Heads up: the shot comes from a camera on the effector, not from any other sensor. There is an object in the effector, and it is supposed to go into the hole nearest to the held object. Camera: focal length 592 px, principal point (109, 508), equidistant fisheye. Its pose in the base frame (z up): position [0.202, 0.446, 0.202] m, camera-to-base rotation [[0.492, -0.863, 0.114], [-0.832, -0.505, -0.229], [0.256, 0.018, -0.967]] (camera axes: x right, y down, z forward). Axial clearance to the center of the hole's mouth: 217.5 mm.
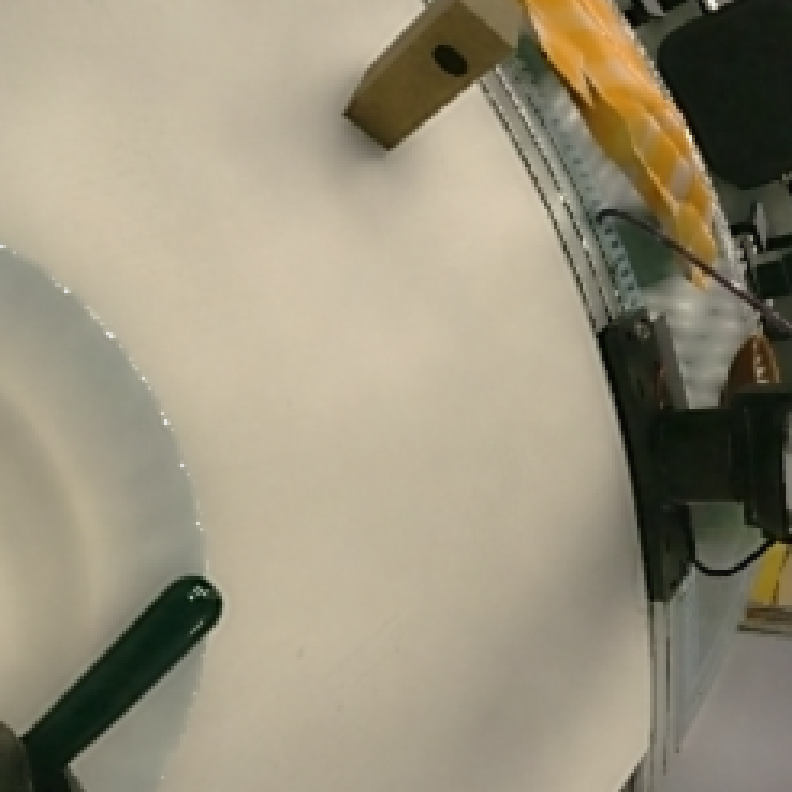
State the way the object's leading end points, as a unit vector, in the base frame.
[0.96, -0.24, 0.12]
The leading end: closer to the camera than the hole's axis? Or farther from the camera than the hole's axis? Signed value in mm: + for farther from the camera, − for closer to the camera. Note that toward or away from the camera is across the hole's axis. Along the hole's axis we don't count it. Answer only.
+0.1
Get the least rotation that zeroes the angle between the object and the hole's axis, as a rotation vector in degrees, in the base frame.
[0, 7, 14]
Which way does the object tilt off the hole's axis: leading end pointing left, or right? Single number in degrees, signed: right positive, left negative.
+15.4
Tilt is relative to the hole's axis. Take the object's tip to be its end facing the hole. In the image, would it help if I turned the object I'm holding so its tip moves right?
No
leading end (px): (212, 584)
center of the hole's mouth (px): (450, 61)
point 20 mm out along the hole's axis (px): (442, 83)
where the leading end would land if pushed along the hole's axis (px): (449, 60)
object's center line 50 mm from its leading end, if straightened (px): (101, 776)
